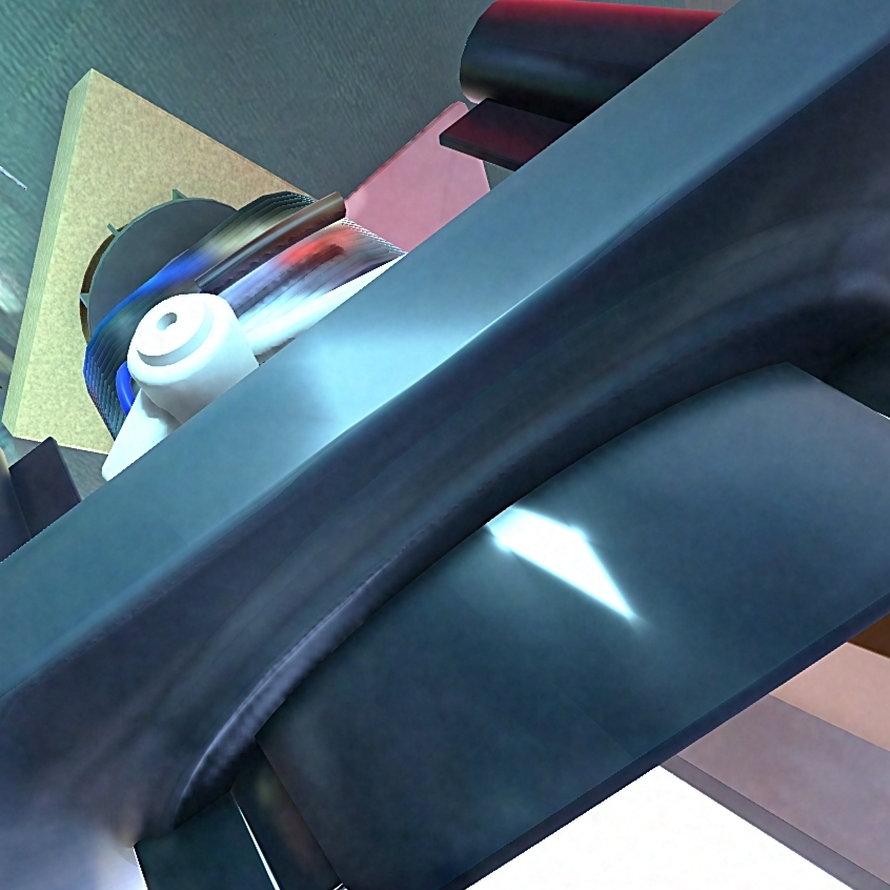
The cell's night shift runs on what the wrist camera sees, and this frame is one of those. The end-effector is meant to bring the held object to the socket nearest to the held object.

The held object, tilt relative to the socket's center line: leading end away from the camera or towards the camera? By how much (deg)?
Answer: towards, 2°
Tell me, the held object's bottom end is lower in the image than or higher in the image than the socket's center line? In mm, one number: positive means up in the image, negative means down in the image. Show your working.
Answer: Leading end at (175, 296), socket at (165, 313)
Gap along the axis ≈ 25.8 mm
Pushed straight in, it lands at (147, 294)
Its miss has a component of 16.8 px up in the image
Scale that way ≈ 2.77 px/mm
Offset = 16.8 / 2.77 = 6.1 mm
Answer: +6.1
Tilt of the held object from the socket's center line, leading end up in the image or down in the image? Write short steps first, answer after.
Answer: Leading end at (175, 296)
50 mm back along its center line: (243, 370)
If it were straight, that would be at (253, 301)
The difference has a component of 69.5 px down in the image
At about 3.8 px/mm, that's 69.5 / 3.8 = 18.3 mm
Its back end leans asin(18.3 / 50) = 21° that way, so its leading end points up in the image
Answer: up
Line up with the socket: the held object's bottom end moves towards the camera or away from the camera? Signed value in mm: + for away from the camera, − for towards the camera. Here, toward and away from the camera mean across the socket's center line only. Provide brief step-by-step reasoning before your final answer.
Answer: Leading end at (175, 296), socket at (165, 313)
Gap along the axis ≈ 25.8 mm
Pushed straight in, it lands at (147, 294)
Its miss has a component of 18.9 px towards the camera
Scale that way ≈ 2.43 px/mm
Offset = 18.9 / 2.43 = 7.8 mm
Answer: +7.8
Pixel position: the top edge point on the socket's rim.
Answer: (170, 217)
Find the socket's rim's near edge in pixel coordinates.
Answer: (79, 305)
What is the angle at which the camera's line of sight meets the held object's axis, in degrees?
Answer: 33°
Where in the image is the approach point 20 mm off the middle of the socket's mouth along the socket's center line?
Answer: (187, 316)
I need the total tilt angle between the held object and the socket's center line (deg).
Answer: 22°
